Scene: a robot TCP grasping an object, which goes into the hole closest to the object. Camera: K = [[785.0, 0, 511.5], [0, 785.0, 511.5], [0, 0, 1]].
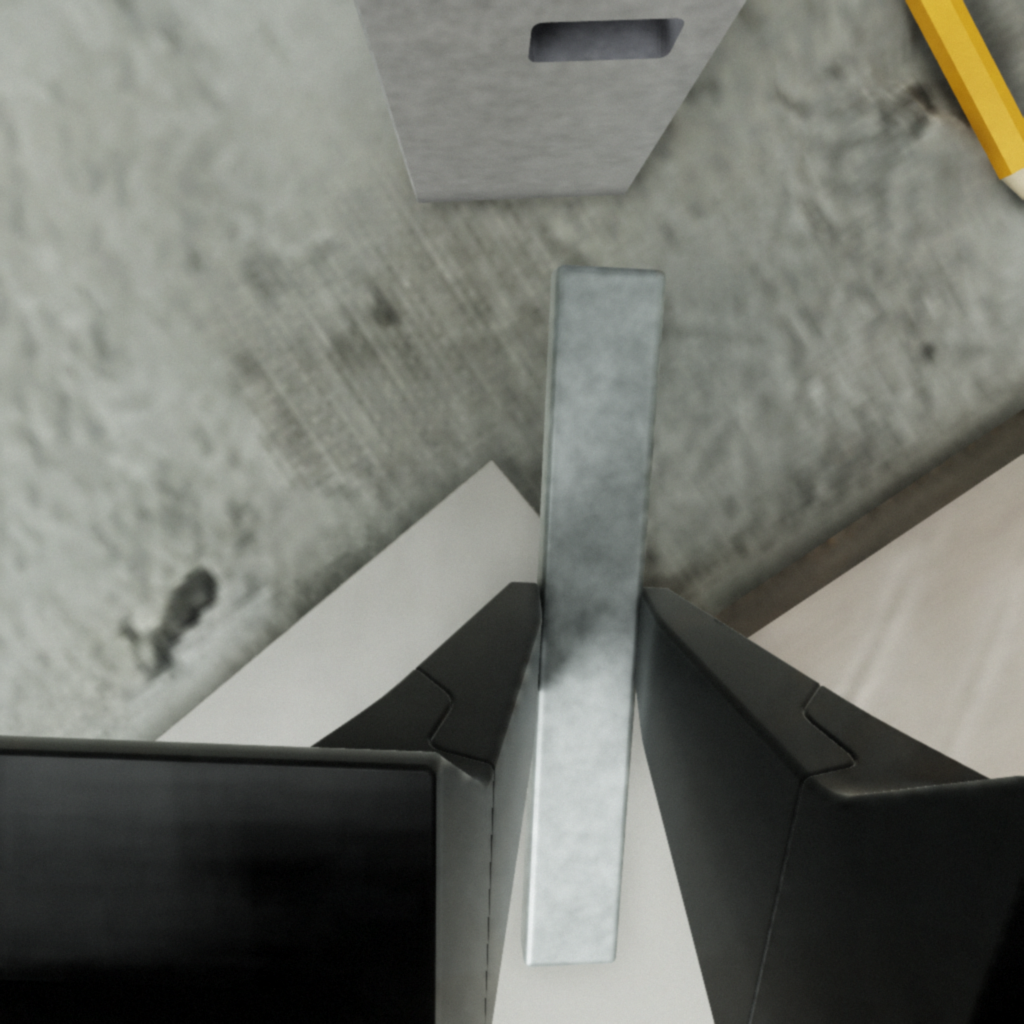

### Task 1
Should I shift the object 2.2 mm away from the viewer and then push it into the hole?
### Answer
Not yet. Swing the object's back end 5 degrees to the right and 4 degrees toward the viewer, pivoting on its leading end. Roll it 4 degrees anticlockwise, as seen from its back end. Then make that move, and slide it straight in.
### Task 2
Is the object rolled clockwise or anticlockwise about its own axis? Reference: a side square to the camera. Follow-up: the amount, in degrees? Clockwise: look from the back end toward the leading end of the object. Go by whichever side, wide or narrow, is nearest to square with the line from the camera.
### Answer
13 degrees clockwise
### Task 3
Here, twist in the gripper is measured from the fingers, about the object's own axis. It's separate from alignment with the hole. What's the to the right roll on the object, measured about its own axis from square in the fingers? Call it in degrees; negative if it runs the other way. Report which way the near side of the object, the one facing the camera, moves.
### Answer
6
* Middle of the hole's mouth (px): (603, 41)
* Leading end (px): (608, 268)
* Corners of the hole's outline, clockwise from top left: (532, 22), (687, 17), (667, 58), (527, 62)
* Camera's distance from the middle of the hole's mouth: 11.6 cm
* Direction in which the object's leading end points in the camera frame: [0.04, -0.98, -0.19]
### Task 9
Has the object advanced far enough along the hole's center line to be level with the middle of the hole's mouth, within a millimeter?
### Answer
No
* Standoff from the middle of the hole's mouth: 28.1 mm
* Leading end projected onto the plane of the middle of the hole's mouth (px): (601, 33)
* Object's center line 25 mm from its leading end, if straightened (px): (614, 465)
